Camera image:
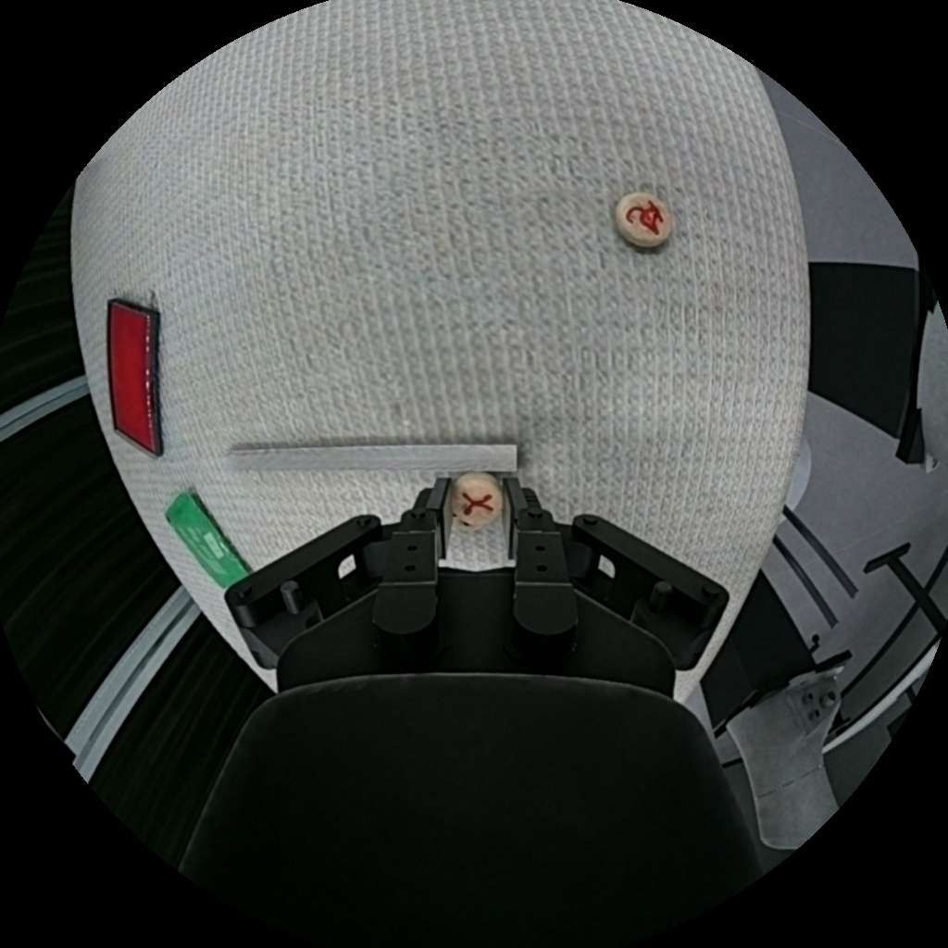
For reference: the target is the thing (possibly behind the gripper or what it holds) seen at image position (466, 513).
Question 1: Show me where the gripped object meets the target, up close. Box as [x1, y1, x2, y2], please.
[360, 410, 540, 590]
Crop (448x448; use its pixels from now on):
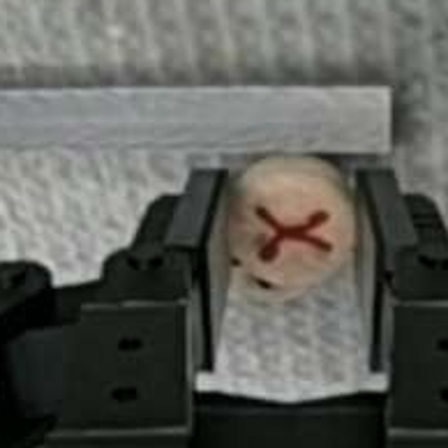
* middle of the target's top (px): (265, 258)
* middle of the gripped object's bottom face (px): (292, 206)
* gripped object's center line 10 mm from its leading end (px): (292, 230)
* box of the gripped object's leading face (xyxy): [231, 149, 354, 260]
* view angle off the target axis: 35°
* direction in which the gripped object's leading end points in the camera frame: [0.01, -0.39, 0.92]
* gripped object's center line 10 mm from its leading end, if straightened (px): (286, 234)
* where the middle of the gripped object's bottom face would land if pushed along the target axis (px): (295, 194)
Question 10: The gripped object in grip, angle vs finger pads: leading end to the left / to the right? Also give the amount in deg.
0°
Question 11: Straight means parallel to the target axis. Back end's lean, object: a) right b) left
a
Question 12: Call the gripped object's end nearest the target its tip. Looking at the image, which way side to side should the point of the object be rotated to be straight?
Right
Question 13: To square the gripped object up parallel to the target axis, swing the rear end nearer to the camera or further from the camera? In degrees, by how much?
further, 6°
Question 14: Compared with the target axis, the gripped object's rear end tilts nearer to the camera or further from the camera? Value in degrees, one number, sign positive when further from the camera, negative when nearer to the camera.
-6
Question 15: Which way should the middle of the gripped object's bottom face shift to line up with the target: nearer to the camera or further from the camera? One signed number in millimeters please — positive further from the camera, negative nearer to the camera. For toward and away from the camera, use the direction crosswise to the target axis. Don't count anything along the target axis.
16.8
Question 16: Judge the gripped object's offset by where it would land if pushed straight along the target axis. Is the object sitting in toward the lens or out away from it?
in
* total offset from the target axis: 17.0 mm
